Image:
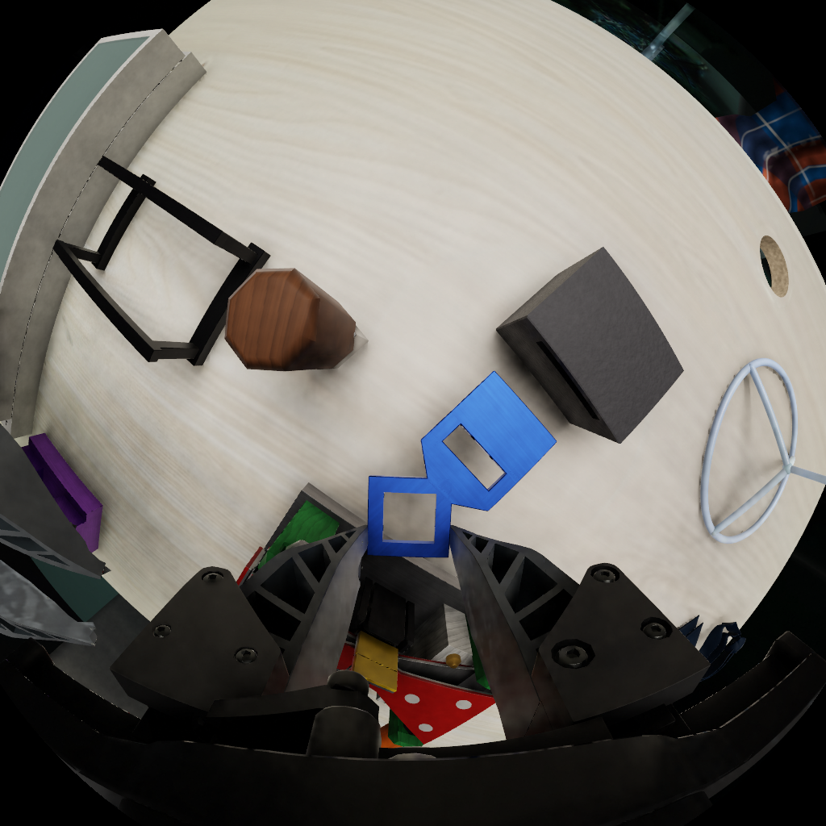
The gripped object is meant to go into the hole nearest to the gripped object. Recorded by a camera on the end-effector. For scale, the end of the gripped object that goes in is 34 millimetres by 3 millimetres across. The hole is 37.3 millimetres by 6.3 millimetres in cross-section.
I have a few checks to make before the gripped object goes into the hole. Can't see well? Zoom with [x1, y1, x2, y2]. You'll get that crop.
[250, 190, 670, 610]
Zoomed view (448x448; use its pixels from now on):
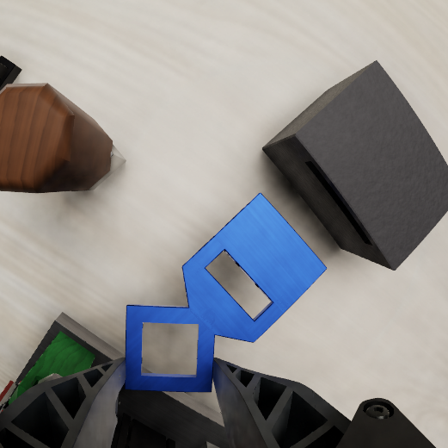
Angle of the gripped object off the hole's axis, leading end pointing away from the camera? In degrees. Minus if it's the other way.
+7.9
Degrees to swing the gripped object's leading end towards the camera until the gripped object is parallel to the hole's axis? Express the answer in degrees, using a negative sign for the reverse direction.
+7.9
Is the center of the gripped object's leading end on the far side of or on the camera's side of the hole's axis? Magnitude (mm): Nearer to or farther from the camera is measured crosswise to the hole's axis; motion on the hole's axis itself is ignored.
1.6 mm to the camera's side
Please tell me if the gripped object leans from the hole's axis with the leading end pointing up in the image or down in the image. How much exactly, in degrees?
2.8° up
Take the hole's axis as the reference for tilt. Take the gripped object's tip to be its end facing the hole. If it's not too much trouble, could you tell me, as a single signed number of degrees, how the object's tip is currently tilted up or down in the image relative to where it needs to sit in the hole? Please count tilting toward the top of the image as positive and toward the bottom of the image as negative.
+2.8°
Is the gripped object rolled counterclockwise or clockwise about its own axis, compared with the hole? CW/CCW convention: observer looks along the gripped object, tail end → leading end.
Counterclockwise
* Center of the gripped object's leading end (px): (293, 230)
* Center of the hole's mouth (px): (340, 204)
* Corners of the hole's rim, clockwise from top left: (304, 162), (311, 160), (373, 246), (364, 243)
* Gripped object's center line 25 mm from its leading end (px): (240, 284)
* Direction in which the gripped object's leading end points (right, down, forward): [0.73, -0.68, 0.04]
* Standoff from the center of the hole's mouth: 18.6 mm
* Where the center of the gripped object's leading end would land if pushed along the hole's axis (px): (332, 194)
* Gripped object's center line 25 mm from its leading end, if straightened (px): (237, 281)
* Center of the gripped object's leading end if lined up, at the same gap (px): (302, 241)
